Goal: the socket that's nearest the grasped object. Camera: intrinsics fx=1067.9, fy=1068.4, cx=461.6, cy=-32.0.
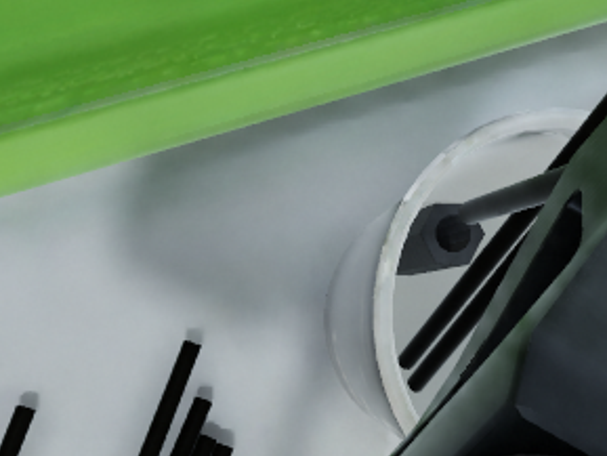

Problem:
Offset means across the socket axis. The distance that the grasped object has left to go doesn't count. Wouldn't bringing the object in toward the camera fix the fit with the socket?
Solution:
No

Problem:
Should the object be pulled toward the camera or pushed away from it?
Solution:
pushed

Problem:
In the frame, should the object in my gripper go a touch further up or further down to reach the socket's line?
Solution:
down

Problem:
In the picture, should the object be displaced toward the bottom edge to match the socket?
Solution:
Yes

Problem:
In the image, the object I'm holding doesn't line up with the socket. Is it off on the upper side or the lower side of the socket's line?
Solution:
upper
